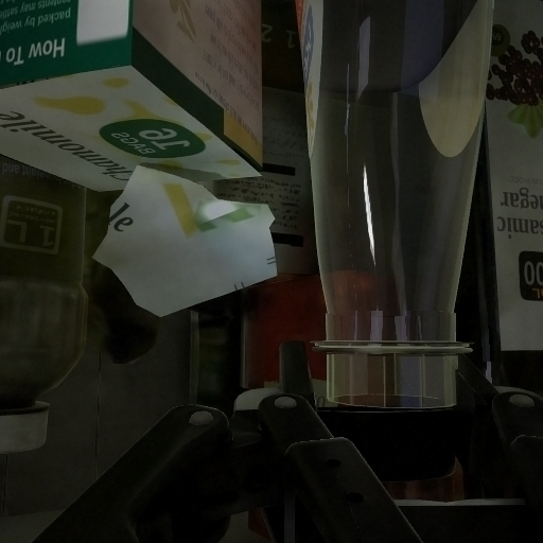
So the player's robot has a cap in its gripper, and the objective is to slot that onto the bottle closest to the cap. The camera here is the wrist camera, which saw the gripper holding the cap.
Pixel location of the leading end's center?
x=375, y=408
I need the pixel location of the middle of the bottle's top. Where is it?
x=390, y=400
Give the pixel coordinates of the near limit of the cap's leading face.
x=374, y=411
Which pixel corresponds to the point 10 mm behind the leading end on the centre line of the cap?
x=377, y=446
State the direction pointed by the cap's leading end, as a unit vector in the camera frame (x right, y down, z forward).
[-0.01, -0.98, 0.20]
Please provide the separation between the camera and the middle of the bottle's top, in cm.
15.6 cm
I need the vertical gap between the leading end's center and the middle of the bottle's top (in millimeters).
2.2
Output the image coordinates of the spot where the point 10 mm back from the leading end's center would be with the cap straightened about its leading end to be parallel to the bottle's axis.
x=375, y=446
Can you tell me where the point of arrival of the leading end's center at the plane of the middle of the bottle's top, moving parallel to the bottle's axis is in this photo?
x=375, y=399
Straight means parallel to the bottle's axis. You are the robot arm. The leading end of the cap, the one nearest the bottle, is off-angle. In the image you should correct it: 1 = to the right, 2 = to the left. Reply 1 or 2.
1
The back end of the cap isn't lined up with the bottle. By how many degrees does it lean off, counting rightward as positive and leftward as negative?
+2°
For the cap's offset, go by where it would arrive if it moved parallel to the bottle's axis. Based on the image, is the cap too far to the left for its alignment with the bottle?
Yes
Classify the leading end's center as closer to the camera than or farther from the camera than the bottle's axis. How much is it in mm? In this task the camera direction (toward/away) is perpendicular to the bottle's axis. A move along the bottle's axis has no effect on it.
Hard to tell from this view: probably between 4.0 mm closer and 8.0 mm farther. I'd look again from closer, or from another side.
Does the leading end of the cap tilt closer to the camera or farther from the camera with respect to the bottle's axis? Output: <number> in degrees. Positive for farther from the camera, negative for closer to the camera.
4
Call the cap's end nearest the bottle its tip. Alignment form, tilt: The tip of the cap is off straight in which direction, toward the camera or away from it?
The tip is off straight by 4° away from the camera.
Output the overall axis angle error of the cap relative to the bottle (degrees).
5
